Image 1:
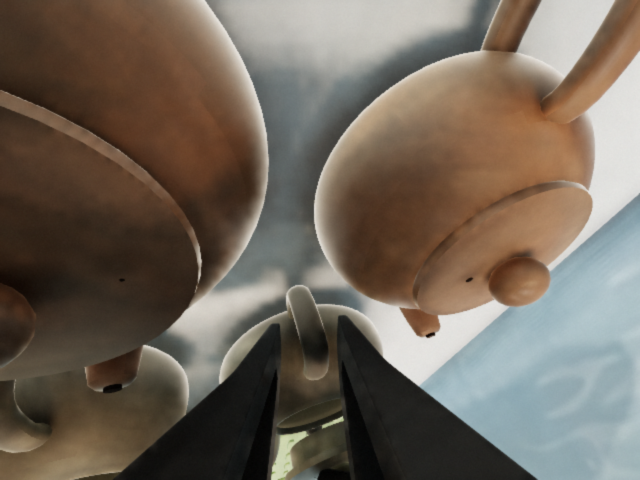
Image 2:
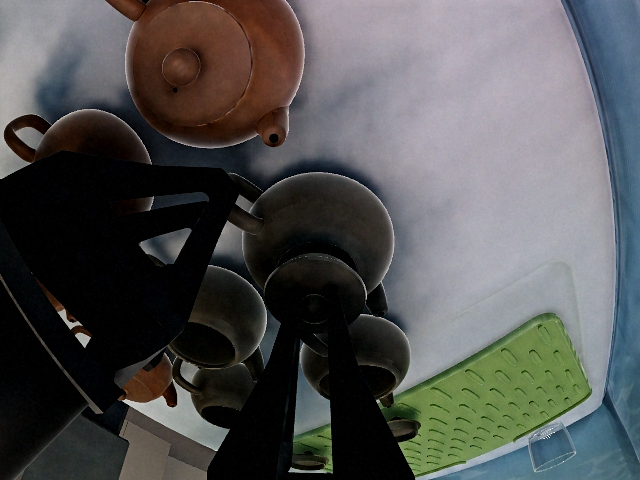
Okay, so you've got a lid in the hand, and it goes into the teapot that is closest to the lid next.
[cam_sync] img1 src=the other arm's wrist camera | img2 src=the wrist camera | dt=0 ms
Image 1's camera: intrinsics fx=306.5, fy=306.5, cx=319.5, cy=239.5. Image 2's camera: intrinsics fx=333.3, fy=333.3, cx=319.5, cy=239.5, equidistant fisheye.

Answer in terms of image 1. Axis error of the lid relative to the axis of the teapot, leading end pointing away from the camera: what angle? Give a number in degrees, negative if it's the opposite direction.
1

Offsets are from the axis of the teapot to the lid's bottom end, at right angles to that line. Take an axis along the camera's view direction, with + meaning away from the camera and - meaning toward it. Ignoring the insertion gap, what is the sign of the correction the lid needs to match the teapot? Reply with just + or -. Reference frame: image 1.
+
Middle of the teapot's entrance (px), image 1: (318, 415)
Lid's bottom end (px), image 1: (329, 435)
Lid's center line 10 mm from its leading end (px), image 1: (337, 462)
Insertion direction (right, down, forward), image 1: [-0.30, -0.70, 0.65]
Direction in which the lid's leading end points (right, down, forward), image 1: [-0.32, -0.68, 0.66]
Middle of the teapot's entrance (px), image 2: (316, 275)
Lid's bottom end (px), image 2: (315, 284)
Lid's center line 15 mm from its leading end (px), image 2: (314, 307)
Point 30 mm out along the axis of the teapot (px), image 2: (314, 322)
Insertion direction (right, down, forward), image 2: [0.02, -0.56, 0.83]
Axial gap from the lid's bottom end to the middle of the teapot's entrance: 9.3 mm
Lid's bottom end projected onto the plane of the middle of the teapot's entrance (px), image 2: (316, 271)
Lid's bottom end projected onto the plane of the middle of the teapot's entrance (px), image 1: (322, 413)

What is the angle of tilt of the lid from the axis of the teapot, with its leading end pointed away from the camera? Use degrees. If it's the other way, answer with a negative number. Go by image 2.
1
